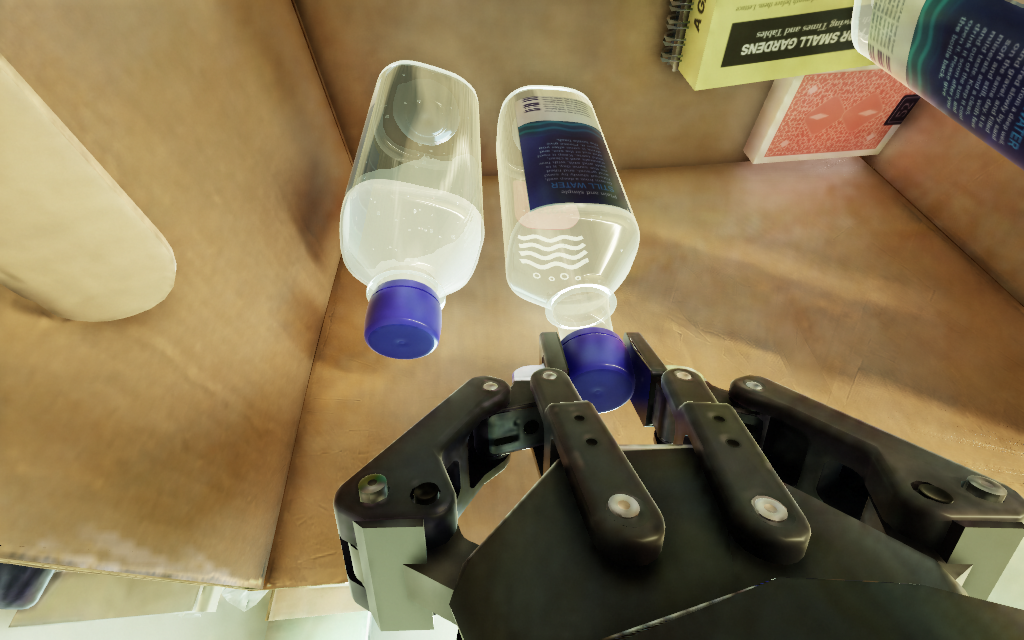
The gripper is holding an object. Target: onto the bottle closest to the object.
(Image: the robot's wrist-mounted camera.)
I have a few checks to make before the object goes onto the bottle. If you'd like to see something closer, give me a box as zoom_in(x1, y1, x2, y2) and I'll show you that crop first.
zoom_in(480, 260, 660, 440)
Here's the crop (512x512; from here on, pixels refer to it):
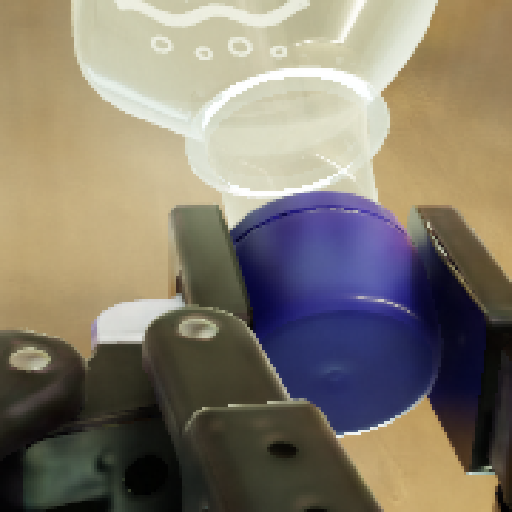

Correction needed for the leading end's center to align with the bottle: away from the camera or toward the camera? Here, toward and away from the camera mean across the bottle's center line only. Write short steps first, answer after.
Leading end at (311, 260), bottle at (307, 232)
Gap along the axis ≈ 8.7 mm
Pushed straight on, it lands at (300, 211)
Its miss has a component of 21.8 px toward the camera
Scale that way ≈ 3.5 px/mm
Offset = 21.8 / 3.5 = 6.2 mm
=> away

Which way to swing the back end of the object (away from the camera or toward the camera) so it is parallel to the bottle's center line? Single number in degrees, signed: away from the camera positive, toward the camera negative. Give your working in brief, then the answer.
If it were straight, the object would be seen about 60° from end-on
It's seen about 45° from end-on
Its back end leans 60 - 45 = 15° toward the camera, so its leading end points away from the camera
=> +15
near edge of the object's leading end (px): (295, 188)
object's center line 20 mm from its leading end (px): (332, 366)
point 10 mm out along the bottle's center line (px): (319, 288)
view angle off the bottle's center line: 58 degrees
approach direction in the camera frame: [-0.07, -0.80, 0.59]
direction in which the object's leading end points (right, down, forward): [0.00, -0.64, 0.77]
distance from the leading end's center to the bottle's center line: 6.2 mm
